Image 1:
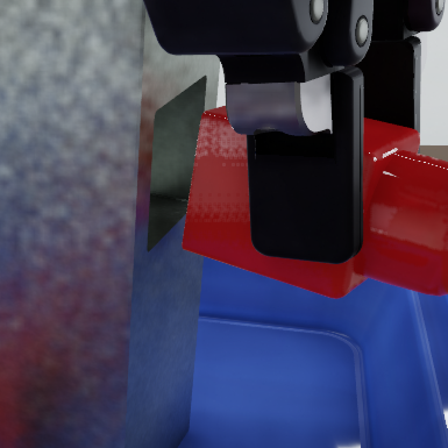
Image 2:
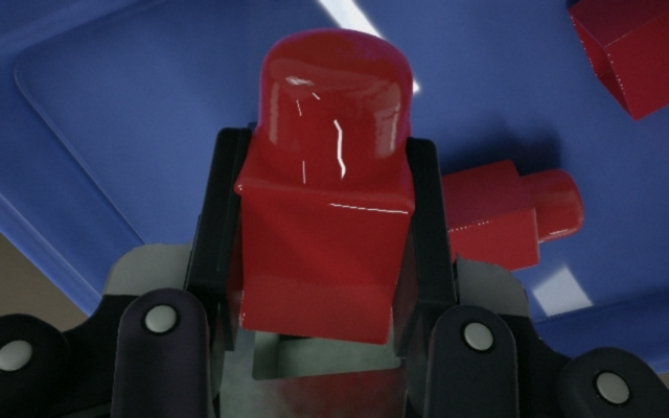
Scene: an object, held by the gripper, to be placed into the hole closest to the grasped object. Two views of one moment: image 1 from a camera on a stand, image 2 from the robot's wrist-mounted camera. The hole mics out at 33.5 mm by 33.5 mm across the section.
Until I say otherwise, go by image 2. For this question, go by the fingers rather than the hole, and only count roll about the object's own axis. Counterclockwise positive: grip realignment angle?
+5°

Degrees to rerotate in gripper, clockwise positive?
-5°

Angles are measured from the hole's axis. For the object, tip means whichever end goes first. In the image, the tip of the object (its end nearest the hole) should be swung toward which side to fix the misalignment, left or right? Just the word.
right

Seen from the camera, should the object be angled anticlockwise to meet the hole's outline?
Yes

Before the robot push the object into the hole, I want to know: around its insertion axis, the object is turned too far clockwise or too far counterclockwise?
Too far clockwise

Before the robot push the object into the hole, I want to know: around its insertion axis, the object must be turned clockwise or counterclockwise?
Counterclockwise
